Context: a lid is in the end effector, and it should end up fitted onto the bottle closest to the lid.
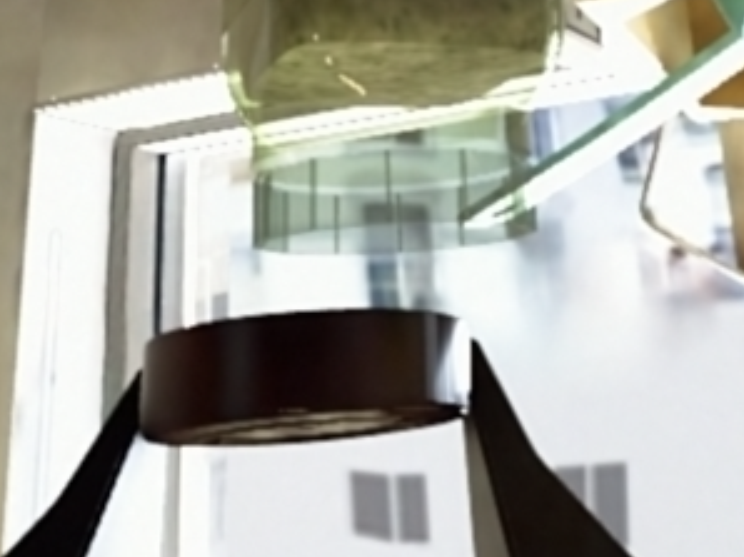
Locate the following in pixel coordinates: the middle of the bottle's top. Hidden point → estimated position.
(395, 239)

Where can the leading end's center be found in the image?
(308, 337)

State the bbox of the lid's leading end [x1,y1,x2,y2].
[143, 306, 466, 361]

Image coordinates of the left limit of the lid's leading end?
(144, 349)

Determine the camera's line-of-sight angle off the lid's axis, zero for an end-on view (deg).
81°

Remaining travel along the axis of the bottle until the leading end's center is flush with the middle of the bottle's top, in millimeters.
11.5 mm

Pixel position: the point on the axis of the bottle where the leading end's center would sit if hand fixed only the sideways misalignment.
(398, 329)

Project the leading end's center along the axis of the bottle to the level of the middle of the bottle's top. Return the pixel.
(308, 252)

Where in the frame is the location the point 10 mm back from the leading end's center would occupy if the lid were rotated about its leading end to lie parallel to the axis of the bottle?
(309, 414)

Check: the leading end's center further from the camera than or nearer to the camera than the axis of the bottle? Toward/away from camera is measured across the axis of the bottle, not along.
further

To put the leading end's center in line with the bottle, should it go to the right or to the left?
right

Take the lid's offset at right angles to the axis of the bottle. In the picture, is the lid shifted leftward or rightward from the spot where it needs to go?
It's shifted leftward.

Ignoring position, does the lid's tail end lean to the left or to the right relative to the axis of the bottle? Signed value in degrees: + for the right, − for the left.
1

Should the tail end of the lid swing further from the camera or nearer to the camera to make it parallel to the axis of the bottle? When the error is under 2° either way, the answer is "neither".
further

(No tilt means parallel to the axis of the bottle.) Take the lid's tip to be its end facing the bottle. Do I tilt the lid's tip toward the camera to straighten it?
Yes.

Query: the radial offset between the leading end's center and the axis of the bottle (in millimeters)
16.4 mm
